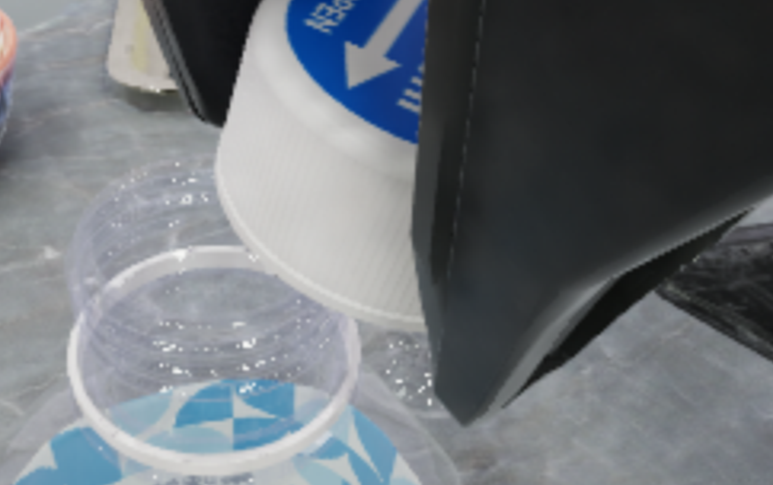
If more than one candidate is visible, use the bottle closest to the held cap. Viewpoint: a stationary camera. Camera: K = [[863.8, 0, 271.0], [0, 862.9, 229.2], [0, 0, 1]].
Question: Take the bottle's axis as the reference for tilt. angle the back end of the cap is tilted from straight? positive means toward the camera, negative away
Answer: +4°

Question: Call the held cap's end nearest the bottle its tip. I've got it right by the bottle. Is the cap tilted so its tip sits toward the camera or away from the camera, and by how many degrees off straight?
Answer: Tip away from the camera, 4°

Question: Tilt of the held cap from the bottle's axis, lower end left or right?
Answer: left

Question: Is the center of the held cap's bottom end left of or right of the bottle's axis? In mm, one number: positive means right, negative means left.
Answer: +15.2

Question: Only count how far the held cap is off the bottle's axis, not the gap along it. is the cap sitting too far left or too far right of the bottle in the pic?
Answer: too far right

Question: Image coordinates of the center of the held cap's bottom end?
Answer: (387, 194)

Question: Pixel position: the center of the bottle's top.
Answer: (215, 228)

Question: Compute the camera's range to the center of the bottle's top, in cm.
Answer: 8.0 cm

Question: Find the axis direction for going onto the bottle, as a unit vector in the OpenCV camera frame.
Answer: [-0.01, 0.77, 0.64]

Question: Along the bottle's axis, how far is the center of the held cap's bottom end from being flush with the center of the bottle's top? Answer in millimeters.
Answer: 5.4 mm

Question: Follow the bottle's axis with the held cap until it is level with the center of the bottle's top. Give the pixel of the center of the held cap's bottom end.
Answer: (381, 241)

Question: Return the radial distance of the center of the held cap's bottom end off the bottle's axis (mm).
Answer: 15.2
